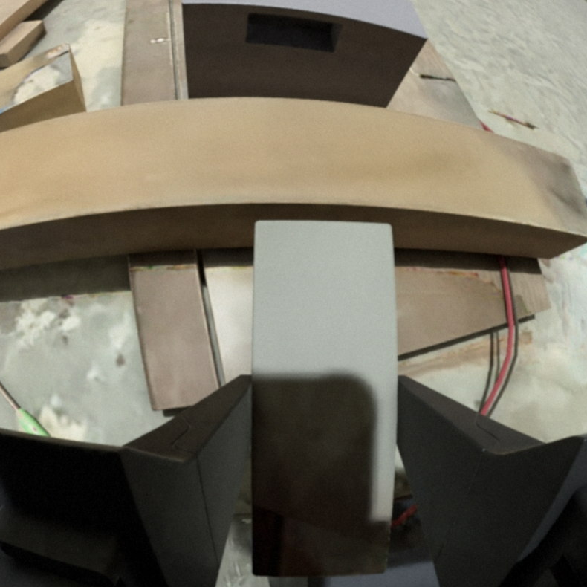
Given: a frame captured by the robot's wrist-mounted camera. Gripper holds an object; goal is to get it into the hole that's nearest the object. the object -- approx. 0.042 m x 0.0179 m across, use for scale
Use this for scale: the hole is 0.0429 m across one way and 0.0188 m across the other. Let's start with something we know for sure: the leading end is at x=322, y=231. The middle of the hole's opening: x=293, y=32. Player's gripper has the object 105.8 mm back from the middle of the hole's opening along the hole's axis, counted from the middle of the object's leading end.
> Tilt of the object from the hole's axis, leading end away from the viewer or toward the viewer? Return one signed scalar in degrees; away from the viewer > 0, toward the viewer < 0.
-2

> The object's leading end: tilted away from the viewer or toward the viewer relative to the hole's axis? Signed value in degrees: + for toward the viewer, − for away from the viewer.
2

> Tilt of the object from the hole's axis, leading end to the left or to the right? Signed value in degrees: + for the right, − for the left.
1

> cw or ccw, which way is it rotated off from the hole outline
ccw

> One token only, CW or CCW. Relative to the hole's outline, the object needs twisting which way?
CW

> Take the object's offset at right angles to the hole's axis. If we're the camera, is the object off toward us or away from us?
away from us

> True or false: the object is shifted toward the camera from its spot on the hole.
False

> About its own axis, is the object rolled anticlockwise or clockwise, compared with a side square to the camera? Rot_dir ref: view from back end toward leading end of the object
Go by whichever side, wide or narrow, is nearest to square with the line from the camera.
clockwise
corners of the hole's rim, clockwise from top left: x=248, y=12, x=343, y=24, x=333, y=53, x=245, y=43
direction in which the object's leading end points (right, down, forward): [0.01, -1.00, 0.09]
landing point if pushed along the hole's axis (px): x=308, y=38
